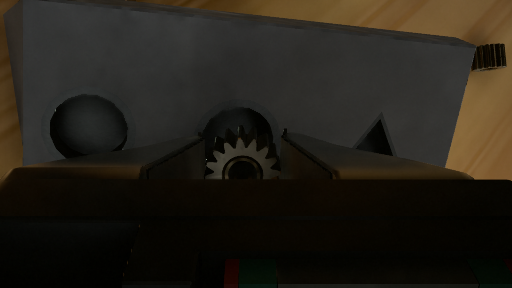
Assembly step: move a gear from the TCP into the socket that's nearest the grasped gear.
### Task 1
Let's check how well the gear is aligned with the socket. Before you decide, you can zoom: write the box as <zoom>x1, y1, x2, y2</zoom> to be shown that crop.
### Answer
<zoom>160, 70, 300, 210</zoom>
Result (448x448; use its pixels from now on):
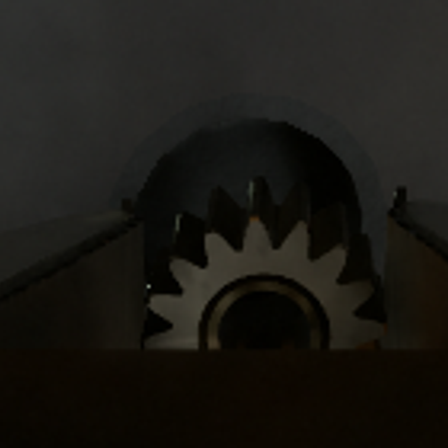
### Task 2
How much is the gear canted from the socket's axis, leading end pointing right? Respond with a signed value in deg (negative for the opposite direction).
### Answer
6
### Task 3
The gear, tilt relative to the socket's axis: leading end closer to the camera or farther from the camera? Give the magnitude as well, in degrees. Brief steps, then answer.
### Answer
Leading end at (267, 286)
10 mm back along its center line: (264, 324)
If it were straight, that would be at (283, 335)
The difference has a component of 15.3 px closer to the camera
At about 11.9 px/mm, that's 15.3 / 11.9 = 1.3 mm
Its rear end leans asin(1.3 / 10) = 7° that way, so its leading end points farther from the camera
=> 7° farther
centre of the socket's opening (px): (248, 228)
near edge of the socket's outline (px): (213, 123)
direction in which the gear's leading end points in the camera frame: [-0.01, -0.27, 0.96]
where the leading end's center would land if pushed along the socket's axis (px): (247, 229)
